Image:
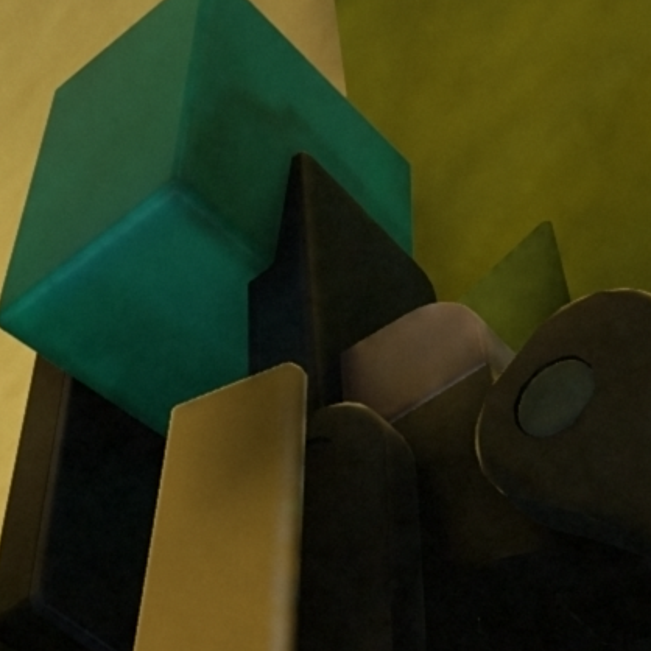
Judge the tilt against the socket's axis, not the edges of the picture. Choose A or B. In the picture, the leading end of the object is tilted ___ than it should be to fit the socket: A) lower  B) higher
A

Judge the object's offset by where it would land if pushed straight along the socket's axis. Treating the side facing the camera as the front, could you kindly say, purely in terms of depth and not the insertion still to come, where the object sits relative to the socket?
Behind it

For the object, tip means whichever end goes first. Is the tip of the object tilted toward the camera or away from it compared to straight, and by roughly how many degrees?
Away from the camera, 2°
